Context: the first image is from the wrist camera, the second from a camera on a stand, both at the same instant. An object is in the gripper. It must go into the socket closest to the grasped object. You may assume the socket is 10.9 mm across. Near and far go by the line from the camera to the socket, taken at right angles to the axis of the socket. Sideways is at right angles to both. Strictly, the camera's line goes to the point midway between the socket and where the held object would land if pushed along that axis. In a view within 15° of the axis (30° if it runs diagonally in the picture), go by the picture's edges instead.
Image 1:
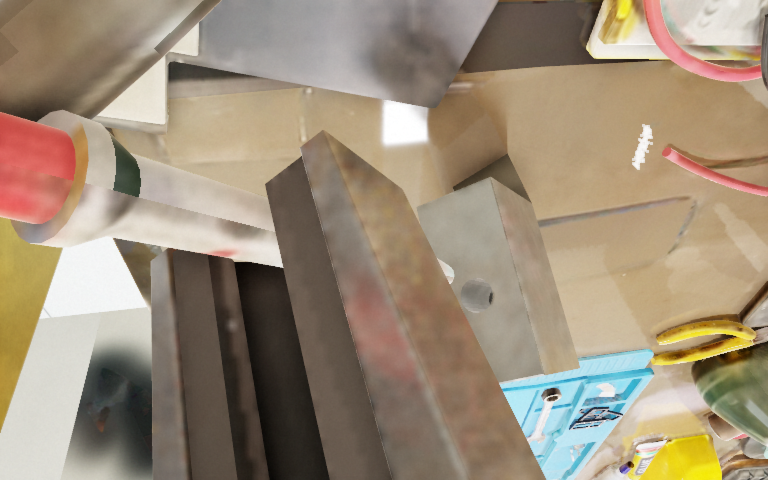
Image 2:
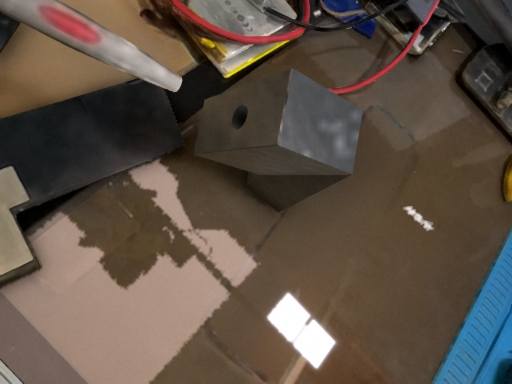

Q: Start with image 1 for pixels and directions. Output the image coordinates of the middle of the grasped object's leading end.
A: (443, 275)
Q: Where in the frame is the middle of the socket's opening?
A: (476, 295)
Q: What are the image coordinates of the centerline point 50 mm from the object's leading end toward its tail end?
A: (344, 250)
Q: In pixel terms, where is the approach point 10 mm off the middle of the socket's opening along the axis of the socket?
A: (463, 293)
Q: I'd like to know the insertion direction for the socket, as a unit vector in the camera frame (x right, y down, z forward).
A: [0.55, 0.15, 0.82]
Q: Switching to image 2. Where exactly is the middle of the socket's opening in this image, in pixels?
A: (239, 116)
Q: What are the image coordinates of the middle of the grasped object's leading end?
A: (177, 84)
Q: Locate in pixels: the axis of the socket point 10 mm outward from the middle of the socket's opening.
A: (219, 108)
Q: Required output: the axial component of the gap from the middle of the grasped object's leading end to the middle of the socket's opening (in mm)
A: 27.6 mm
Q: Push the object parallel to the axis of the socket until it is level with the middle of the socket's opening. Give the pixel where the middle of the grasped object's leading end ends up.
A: (237, 110)
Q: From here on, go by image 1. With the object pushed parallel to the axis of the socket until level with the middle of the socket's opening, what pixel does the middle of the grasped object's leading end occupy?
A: (483, 283)
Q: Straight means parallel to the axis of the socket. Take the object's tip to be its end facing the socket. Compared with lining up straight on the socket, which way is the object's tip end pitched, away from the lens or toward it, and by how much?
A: Away from the lens, 4°
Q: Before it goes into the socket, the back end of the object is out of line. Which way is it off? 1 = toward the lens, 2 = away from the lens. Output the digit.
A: 1
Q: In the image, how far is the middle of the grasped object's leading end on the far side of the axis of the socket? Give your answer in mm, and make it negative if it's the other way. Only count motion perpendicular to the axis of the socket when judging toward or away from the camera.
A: -1.7
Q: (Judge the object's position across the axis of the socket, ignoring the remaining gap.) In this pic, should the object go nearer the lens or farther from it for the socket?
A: Farther
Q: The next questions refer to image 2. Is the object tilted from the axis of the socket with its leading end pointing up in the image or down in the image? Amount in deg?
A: down, 4°
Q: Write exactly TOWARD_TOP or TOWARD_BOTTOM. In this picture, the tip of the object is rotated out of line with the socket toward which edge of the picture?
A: TOWARD_BOTTOM
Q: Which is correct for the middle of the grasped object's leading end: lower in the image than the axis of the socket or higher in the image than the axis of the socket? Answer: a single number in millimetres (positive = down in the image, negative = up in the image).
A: -2.1
